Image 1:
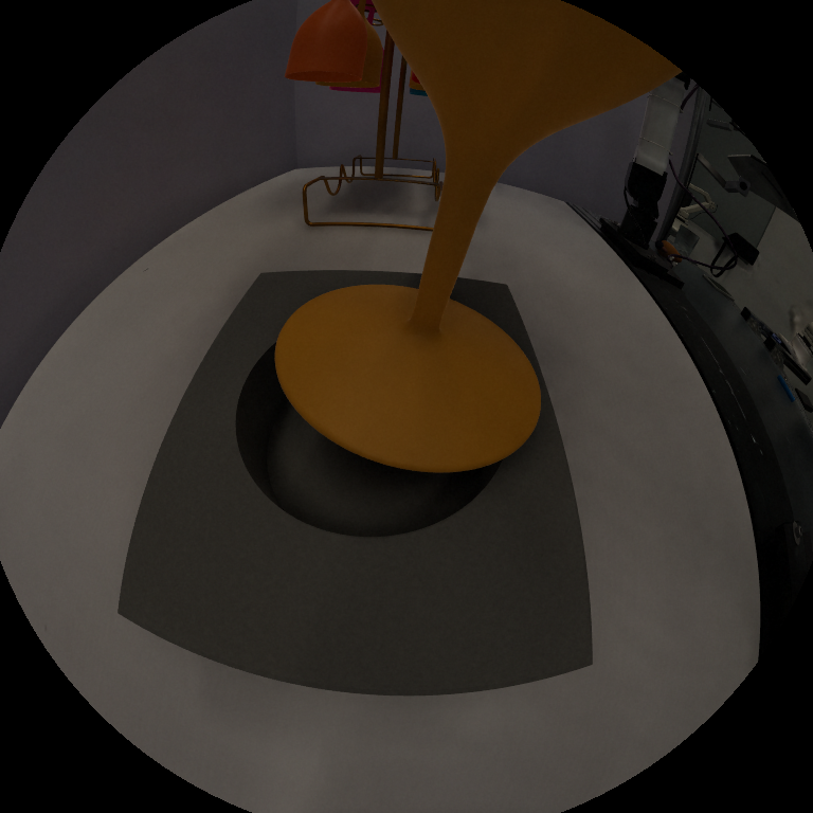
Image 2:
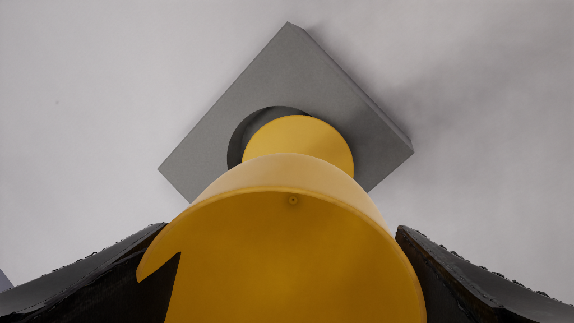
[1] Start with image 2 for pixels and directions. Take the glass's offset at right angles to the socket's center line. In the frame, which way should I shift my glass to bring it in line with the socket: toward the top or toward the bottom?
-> top
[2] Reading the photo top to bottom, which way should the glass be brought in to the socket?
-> Toward the top
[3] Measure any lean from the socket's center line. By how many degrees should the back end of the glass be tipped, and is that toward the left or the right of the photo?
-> 10°, toward the left.
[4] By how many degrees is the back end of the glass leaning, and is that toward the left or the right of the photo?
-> 10°, toward the right.
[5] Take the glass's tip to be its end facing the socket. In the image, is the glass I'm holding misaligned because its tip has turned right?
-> No
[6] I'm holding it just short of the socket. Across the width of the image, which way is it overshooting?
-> To the right.
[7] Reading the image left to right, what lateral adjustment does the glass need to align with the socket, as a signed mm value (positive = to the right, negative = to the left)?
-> -13.9 mm
